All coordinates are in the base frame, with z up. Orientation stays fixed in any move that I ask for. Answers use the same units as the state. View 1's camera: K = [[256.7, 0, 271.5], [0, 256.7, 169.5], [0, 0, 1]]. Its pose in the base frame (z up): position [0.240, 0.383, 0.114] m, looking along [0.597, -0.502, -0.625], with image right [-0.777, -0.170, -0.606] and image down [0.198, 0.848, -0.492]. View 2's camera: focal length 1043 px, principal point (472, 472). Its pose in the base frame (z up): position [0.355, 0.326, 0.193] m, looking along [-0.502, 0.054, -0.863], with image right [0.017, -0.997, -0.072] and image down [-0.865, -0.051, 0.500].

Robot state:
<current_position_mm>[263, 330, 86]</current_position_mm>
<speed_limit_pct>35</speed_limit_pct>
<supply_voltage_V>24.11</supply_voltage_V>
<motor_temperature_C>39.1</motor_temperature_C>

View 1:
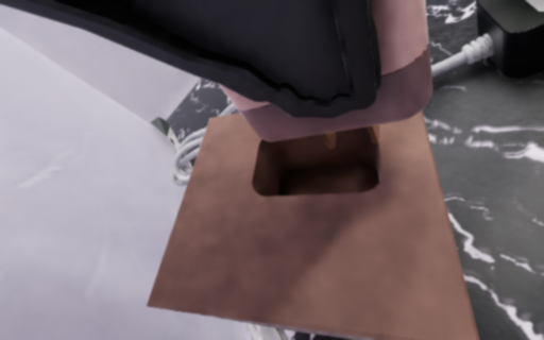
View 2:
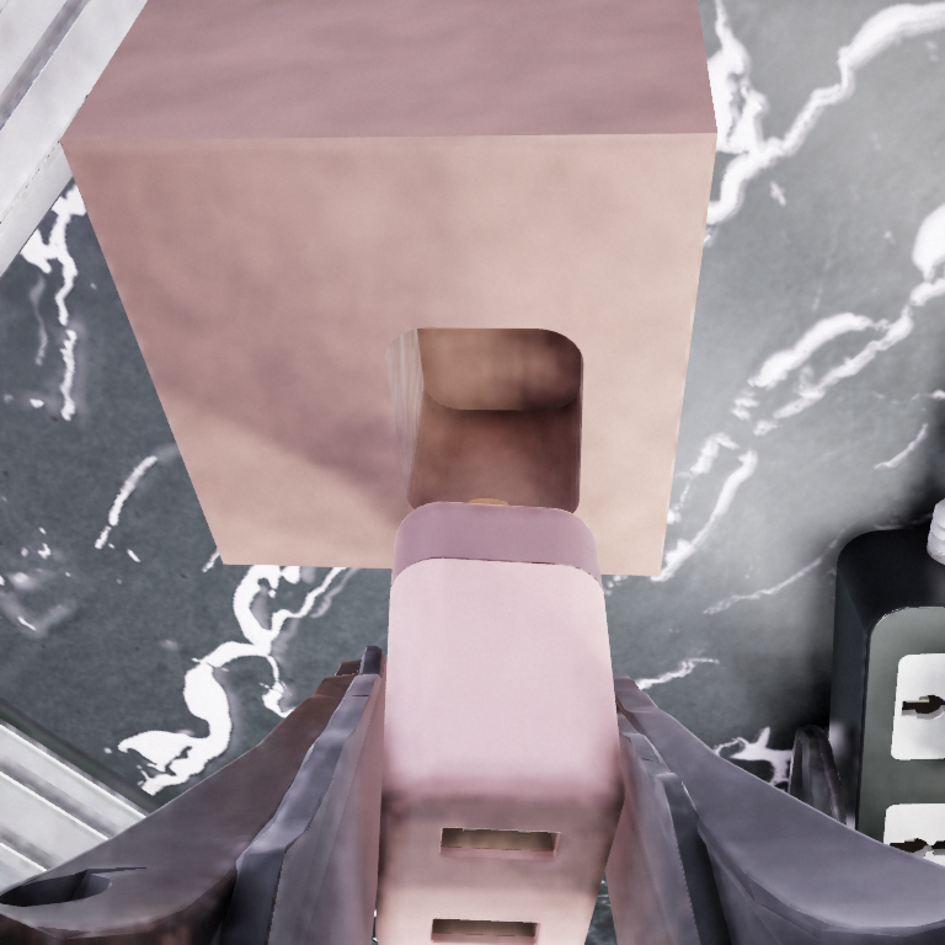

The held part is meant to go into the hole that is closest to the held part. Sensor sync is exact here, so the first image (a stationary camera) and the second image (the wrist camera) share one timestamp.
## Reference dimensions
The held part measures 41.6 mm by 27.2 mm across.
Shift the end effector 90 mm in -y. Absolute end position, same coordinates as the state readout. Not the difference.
[263, 240, 86]
